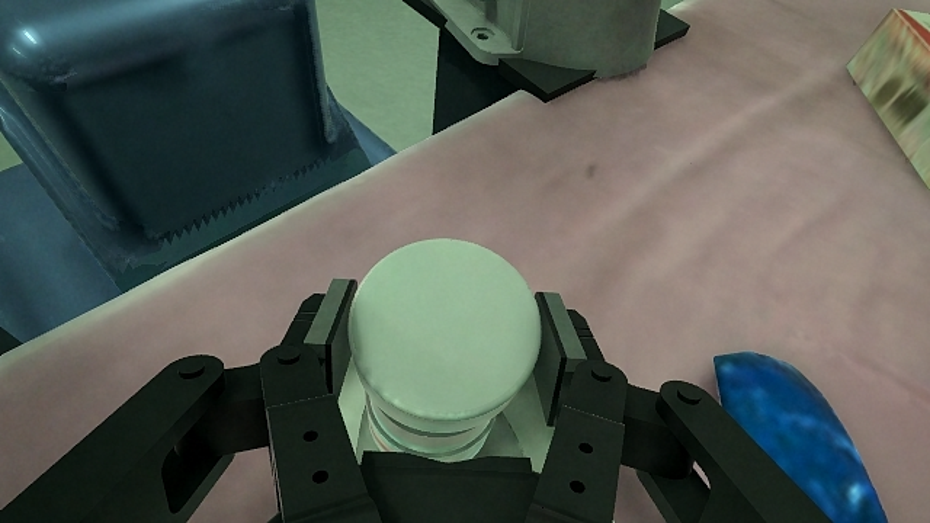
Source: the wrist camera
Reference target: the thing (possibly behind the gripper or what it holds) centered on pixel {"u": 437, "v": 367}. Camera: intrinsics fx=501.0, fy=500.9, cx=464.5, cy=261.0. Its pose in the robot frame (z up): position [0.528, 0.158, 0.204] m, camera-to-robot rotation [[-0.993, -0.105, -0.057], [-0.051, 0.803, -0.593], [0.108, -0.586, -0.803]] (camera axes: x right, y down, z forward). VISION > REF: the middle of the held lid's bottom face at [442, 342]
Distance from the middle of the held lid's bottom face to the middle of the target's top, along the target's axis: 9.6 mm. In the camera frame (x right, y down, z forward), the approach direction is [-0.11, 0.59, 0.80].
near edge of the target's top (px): [426, 437]
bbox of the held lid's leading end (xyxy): [353, 265, 528, 433]
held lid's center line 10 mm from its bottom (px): [444, 331]
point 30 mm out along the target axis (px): [444, 322]
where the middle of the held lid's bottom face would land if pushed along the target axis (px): [440, 355]
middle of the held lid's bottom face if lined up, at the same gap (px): [439, 354]
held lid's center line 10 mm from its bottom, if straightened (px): [445, 327]
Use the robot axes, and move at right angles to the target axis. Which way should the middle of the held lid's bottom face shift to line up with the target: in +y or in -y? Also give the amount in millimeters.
4.3 mm +y
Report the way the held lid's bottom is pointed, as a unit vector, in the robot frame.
[0.00, -0.13, -0.99]
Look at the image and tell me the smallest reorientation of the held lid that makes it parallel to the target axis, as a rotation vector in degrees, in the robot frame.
[7, 0, 0]
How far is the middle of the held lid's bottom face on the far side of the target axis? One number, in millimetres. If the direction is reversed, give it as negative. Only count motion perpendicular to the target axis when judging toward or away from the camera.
4.3
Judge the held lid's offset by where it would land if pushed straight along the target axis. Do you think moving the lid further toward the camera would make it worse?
No
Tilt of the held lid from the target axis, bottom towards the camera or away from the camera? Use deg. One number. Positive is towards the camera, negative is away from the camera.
-7
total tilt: 7°
